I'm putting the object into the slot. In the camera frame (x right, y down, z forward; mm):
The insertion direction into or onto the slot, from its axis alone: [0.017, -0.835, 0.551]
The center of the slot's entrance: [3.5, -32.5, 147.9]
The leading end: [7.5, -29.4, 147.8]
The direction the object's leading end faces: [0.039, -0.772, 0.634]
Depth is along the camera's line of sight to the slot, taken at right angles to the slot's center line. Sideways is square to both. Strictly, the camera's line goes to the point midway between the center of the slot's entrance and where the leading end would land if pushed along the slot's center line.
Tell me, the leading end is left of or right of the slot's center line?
right
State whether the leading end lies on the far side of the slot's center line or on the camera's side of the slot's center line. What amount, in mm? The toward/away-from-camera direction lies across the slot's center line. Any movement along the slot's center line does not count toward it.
far side, 1.8 mm
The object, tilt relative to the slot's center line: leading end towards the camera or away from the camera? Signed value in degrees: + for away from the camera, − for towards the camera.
6
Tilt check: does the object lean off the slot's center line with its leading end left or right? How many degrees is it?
right, 1 deg
